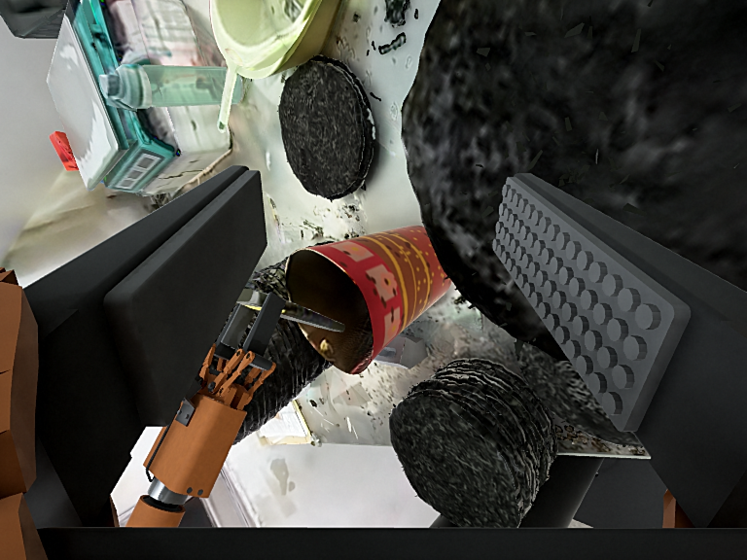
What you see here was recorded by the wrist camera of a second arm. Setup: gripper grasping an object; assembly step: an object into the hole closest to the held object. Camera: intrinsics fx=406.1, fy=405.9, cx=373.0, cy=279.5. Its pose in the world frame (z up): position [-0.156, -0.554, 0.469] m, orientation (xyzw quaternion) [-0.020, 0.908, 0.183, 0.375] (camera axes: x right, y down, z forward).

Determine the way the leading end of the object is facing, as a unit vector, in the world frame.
[-0.04, 0.61, -0.80]
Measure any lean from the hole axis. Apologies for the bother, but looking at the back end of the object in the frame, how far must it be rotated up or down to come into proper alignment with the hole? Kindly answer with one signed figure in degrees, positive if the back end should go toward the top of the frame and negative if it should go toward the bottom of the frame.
+5°
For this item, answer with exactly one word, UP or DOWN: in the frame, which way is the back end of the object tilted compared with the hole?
DOWN
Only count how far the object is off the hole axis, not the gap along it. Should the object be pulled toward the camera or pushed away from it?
pushed
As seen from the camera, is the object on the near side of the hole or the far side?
near
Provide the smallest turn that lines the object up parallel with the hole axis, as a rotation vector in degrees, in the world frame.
[5, -2, -1]
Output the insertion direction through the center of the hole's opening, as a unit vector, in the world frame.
[0.00, 0.68, -0.74]
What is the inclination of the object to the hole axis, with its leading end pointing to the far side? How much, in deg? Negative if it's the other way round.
-2
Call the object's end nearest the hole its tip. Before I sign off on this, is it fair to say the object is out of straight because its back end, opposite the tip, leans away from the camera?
Yes
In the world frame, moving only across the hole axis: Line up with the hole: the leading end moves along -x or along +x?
+x
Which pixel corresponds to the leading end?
[338, 327]
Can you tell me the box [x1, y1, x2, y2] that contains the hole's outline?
[377, 346, 395, 357]
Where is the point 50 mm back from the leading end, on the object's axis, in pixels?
[310, 318]
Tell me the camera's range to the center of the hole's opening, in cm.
66.5 cm
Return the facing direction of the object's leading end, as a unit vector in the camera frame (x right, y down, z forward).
[0.64, 0.32, 0.70]
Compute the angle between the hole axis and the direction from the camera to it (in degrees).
38°
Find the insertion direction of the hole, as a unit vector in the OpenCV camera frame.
[0.58, 0.40, 0.72]
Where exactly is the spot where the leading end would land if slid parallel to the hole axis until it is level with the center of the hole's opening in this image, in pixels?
[392, 354]
